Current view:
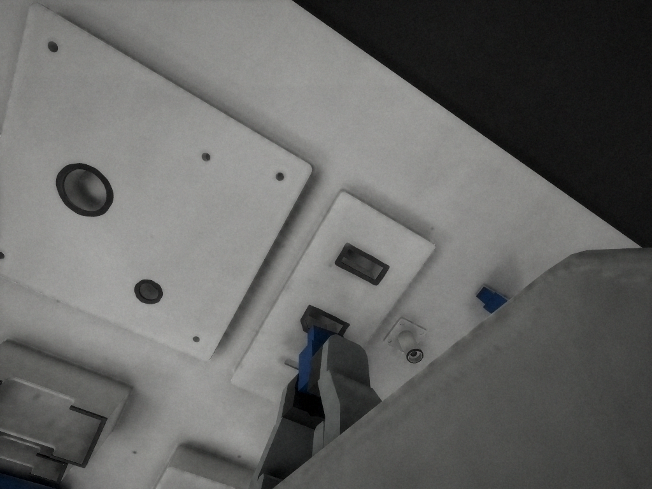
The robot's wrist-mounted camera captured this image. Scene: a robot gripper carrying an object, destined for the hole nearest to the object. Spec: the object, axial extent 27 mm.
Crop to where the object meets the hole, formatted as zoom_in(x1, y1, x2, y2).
zoom_in(270, 290, 370, 390)
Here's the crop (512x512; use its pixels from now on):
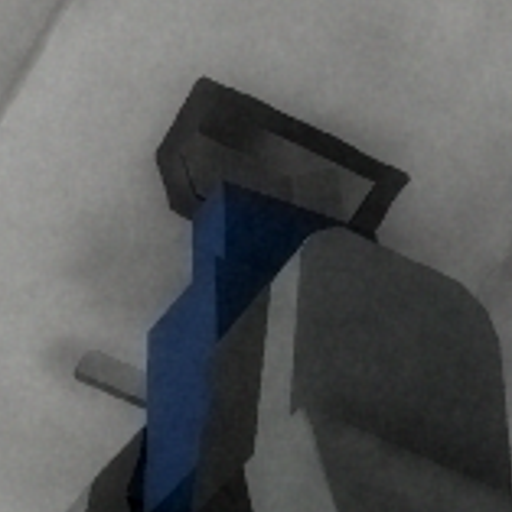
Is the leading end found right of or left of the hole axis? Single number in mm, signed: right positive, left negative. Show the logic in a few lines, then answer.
Leading end at (279, 230), hole at (271, 183)
Gap along the axis ≈ 3.9 mm
Pushed straight in, it lands at (278, 206)
Its miss has a component of 6.7 px right
Scale that way ≈ 10.3 px/mm
Offset = 6.7 / 10.3 = 0.7 mm
Answer: 0.7
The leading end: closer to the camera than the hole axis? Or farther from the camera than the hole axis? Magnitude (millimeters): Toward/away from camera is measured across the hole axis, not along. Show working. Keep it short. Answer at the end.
Leading end at (279, 230), hole at (271, 183)
Gap along the axis ≈ 3.9 mm
Pushed straight in, it lands at (278, 206)
Its miss has a component of 23.8 px farther from the camera
Scale that way ≈ 8.82 px/mm
Offset = 23.8 / 8.82 = 2.7 mm
Answer: 2.7 mm farther
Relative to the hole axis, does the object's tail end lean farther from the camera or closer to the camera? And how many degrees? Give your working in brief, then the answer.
If it were straight, the object would be seen about 36° from end-on
It's seen about 52° from end-on
Its tail end leans 52 - 36 = 16° farther from the camera, so its leading end points closer to the camera
Answer: 16 degrees farther
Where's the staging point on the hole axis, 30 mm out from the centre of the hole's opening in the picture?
(279, 410)
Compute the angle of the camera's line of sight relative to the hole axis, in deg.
34
